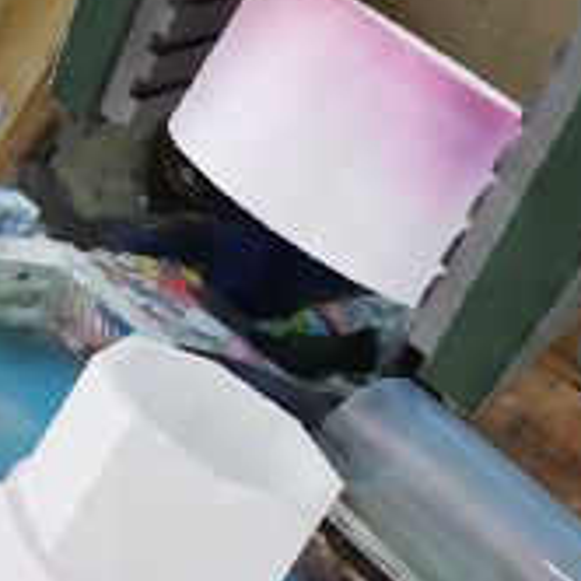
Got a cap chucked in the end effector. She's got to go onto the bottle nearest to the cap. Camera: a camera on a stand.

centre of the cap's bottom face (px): x=310, y=211
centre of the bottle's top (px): x=222, y=420
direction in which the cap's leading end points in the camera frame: [-0.53, 0.84, 0.12]
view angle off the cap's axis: 79.0 deg
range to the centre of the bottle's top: 10.9 cm
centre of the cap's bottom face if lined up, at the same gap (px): x=335, y=243
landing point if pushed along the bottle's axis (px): x=204, y=380
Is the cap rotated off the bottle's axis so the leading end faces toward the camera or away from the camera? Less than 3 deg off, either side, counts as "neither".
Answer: neither
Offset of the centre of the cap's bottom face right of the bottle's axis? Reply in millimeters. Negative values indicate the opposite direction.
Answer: -3.0
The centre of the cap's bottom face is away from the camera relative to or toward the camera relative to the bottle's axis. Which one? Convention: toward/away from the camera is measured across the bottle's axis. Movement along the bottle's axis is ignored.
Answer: away
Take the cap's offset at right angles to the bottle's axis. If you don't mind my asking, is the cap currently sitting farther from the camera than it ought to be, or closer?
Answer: farther
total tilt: 0.6 deg
